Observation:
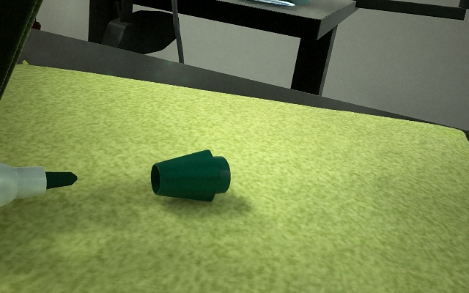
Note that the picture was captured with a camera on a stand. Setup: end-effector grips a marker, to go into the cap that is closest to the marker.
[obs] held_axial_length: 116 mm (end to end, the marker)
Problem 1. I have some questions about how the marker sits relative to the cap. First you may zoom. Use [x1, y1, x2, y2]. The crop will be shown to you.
[0, 30, 240, 270]
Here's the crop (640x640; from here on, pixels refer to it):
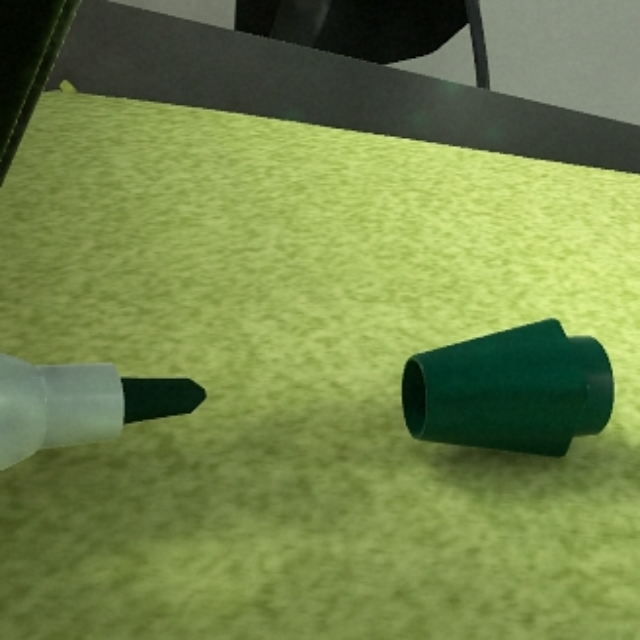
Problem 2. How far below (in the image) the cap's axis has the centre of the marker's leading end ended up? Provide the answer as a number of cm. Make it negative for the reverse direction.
-0.2
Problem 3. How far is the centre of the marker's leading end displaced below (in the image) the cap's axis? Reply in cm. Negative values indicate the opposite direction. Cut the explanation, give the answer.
-0.2
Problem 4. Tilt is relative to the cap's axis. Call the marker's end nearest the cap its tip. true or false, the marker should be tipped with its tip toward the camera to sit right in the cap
true
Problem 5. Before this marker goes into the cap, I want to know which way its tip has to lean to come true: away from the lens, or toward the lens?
Toward the lens
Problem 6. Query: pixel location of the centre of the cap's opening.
(414, 397)
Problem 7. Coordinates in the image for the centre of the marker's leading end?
(204, 394)
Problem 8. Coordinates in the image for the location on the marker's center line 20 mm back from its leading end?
(45, 406)
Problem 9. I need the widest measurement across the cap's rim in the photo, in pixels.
77 px
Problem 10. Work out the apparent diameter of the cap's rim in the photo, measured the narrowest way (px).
24 px
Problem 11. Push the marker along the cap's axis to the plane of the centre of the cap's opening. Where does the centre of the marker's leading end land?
(409, 381)
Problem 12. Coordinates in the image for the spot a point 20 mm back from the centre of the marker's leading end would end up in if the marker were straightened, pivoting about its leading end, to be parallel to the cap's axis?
(40, 404)
